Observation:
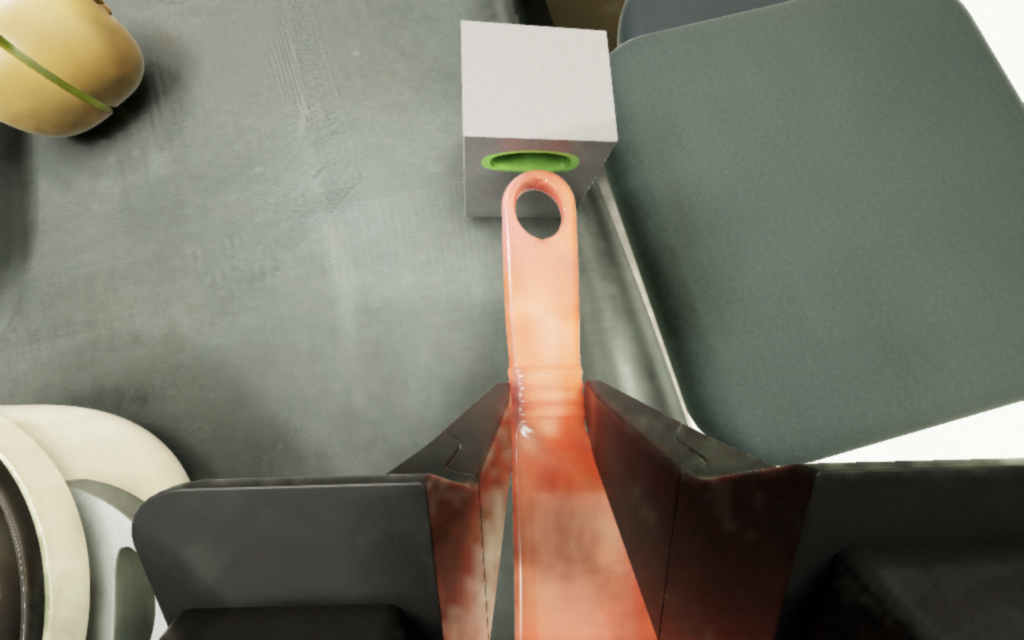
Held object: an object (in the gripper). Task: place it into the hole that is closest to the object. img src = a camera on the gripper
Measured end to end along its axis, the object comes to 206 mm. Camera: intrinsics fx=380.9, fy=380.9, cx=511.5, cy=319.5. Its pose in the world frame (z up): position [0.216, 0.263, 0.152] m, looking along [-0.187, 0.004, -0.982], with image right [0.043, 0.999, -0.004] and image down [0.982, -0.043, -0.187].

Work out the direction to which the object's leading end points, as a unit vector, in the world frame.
[-1.00, -0.01, -0.04]
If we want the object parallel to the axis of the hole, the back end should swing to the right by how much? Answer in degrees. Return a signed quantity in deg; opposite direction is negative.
-1
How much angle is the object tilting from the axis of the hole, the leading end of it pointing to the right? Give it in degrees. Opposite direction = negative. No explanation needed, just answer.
-1
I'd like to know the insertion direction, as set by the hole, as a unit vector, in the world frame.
[-1.00, 0.00, 0.00]
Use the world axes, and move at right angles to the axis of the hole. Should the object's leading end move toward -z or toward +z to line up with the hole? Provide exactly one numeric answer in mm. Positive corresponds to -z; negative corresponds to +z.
-3.6
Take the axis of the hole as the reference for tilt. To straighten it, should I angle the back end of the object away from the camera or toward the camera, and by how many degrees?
Away from the camera, 2 degrees
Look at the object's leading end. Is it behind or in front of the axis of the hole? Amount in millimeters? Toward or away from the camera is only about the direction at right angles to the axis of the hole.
3.8 mm behind
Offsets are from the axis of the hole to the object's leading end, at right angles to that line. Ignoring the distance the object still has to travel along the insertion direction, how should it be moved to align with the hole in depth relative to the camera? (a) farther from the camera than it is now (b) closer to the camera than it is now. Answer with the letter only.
b
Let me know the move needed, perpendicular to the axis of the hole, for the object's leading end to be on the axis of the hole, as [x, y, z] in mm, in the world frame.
[0.0, -2.2, 3.6]
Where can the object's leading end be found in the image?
[537, 174]
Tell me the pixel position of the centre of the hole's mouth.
[530, 162]
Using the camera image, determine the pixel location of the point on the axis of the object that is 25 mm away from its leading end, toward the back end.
[542, 244]
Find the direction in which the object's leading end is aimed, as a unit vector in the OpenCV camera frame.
[-0.05, -0.97, 0.22]
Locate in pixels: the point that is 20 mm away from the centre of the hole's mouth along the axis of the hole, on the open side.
[534, 219]
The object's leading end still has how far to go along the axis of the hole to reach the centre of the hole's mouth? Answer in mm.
2.1 mm
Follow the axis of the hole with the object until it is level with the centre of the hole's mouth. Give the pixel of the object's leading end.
[536, 168]
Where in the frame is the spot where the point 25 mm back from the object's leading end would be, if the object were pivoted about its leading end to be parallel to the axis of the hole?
[541, 245]
